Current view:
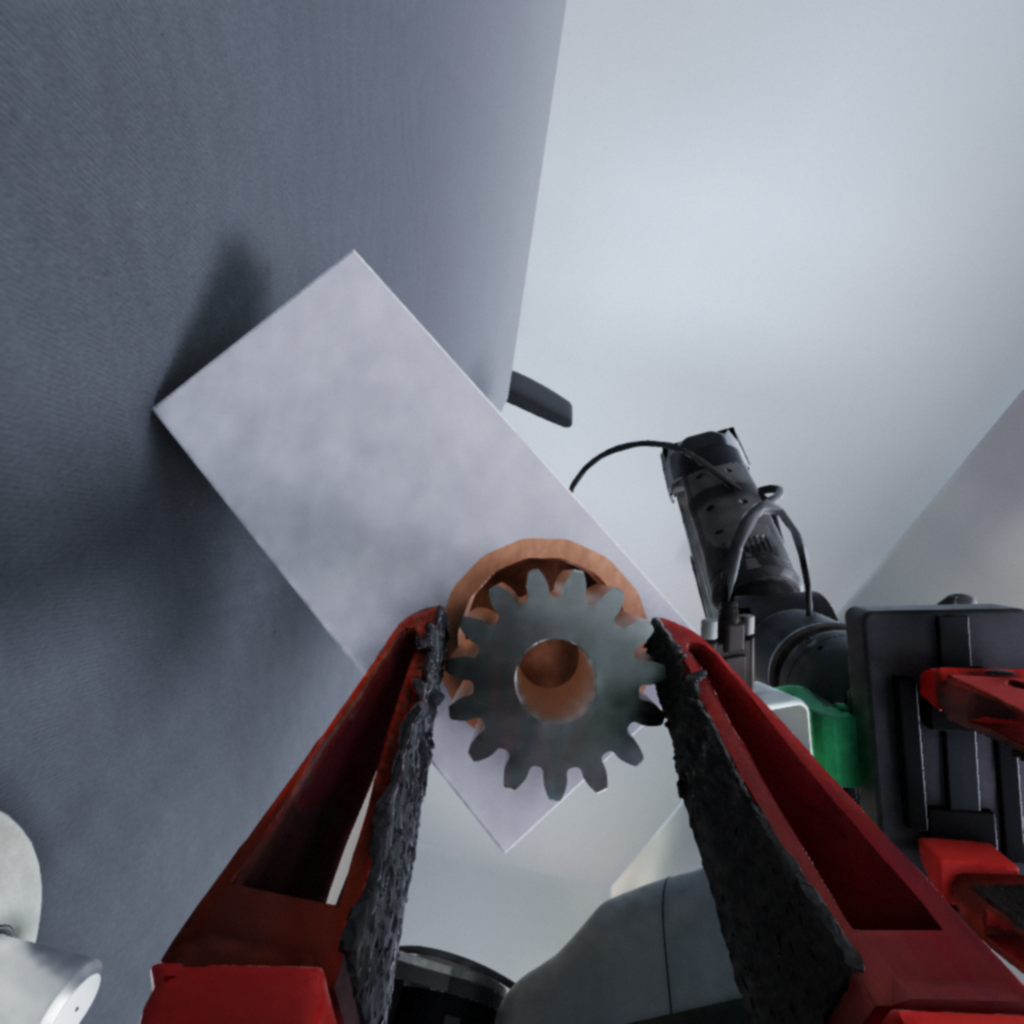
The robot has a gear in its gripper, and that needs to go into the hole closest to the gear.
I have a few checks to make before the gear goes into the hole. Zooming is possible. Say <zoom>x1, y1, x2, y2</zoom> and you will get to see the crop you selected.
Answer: <zoom>320, 450, 690, 820</zoom>
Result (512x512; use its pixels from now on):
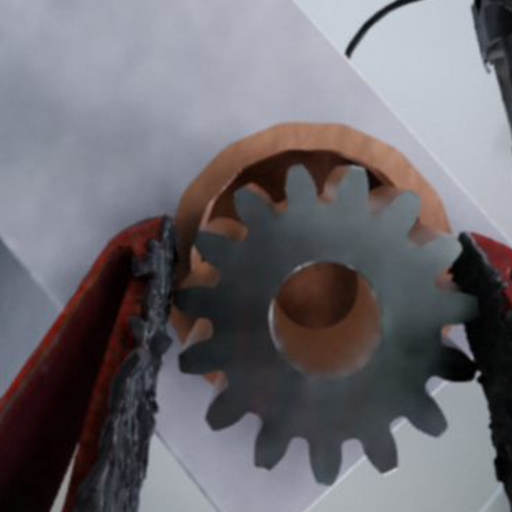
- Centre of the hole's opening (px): [310, 269]
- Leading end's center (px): [315, 284]
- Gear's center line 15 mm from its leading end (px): [321, 302]
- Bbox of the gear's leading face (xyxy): [197, 165, 434, 411]
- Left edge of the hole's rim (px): [189, 269]
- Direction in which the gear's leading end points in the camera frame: [0.02, 0.14, 0.99]
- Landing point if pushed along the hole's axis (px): [314, 282]
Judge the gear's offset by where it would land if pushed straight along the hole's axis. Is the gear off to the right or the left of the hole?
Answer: It's off to the right.
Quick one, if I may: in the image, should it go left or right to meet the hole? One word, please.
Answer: left
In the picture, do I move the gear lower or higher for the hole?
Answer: Move it higher in the picture.
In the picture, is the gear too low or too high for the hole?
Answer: It's too low in the picture.
